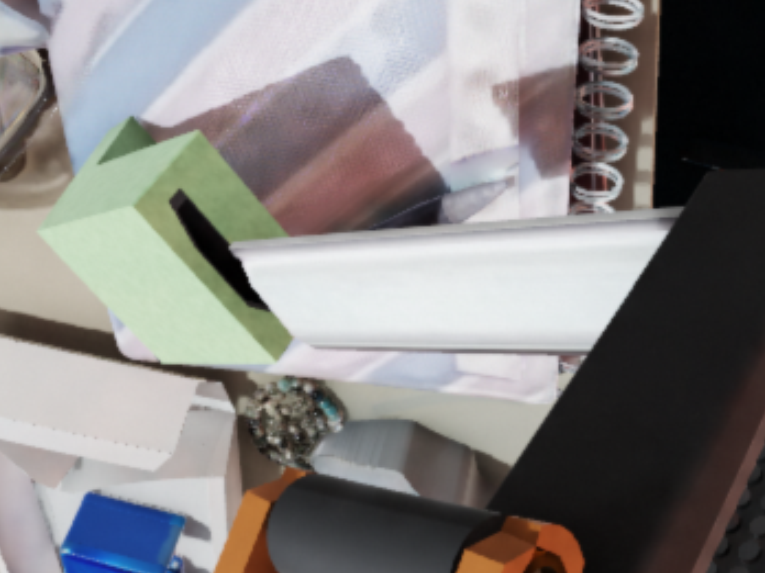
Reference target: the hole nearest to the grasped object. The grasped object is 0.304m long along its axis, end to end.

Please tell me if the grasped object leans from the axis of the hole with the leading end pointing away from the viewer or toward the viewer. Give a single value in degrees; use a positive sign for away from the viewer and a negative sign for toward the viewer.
-5
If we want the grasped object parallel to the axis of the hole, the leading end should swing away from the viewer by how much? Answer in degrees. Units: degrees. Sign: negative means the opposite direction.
+5
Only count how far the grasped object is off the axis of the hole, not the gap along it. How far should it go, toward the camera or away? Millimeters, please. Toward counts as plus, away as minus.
-7.2 mm
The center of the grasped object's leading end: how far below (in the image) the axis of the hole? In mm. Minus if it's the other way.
+9.8
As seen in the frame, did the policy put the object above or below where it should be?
Below
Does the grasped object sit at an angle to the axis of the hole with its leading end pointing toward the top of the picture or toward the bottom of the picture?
up
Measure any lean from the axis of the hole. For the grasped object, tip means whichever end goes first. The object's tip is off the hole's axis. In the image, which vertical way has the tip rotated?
Up
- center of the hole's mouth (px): [226, 261]
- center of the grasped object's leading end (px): [272, 301]
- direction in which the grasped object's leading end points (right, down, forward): [-0.80, 0.04, 0.59]
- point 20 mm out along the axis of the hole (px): [273, 254]
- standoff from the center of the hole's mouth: 28.5 mm
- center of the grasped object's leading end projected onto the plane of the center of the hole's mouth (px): [204, 306]
